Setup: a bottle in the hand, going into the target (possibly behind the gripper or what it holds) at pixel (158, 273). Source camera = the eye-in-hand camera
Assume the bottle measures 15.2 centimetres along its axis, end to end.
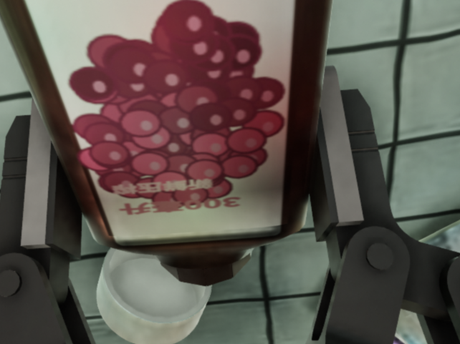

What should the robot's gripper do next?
Swing the bottle's rear end 15° right and 18° to the far side, pivoting on its leading end. Shift the bottle 10.2 mm left and 3.0 mm to the near side. Then slide it straight in.
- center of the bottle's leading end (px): [204, 239]
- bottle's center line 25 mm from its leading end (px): [198, 195]
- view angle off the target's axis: 40°
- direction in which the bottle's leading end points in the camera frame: [0.07, 0.68, 0.73]
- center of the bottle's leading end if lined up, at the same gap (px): [172, 233]
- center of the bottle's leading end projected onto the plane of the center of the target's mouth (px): [189, 277]
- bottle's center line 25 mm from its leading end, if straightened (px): [227, 182]
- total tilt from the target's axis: 23°
